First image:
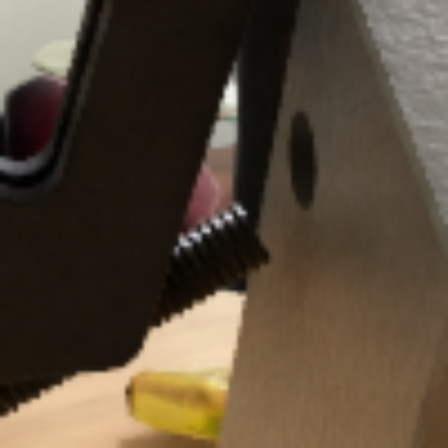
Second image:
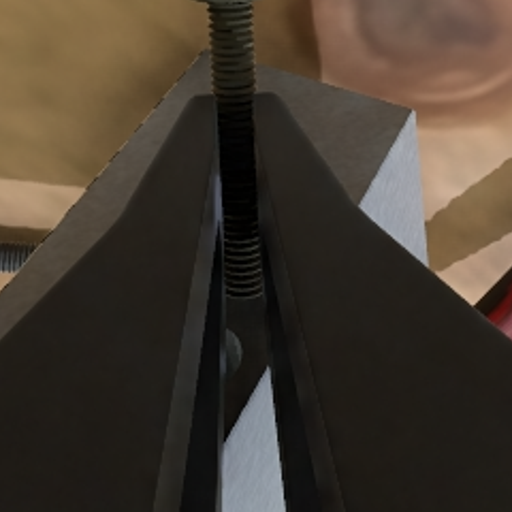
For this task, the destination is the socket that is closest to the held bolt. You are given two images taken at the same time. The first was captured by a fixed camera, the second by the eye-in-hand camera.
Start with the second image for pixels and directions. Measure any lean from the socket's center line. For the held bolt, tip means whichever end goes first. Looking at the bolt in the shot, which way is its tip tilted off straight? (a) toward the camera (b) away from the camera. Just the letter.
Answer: a

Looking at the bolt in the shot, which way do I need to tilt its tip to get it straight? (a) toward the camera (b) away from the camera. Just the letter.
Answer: b

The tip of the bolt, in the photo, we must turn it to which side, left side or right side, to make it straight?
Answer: right

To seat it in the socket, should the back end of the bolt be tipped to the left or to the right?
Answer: left

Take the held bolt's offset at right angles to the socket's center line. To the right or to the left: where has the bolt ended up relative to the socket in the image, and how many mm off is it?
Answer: To the right, 6.2 mm

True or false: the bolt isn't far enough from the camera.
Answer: False
